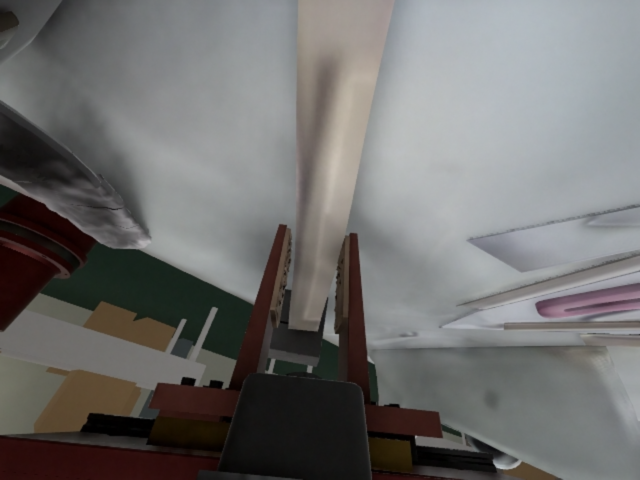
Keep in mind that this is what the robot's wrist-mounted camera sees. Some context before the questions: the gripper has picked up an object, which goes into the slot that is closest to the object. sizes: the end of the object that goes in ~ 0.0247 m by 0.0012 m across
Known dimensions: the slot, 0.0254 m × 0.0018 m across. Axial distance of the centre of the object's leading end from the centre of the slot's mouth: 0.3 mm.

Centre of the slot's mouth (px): x=294, y=324
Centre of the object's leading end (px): x=303, y=329
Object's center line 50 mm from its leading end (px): x=306, y=304
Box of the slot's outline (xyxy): [279, 320, 309, 328]
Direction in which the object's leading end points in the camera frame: [-0.10, 0.62, 0.77]
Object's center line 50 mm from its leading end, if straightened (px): x=305, y=306
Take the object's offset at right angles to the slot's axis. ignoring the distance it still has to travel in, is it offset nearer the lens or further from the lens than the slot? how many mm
nearer the lens, 4.3 mm
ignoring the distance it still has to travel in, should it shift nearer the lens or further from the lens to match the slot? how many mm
further from the lens, 4.3 mm
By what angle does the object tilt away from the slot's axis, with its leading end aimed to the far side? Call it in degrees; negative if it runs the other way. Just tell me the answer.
-2
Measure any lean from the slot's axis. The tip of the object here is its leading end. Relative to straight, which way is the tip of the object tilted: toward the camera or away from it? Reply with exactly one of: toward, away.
toward
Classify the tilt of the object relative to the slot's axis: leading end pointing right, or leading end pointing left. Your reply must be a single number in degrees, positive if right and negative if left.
-1
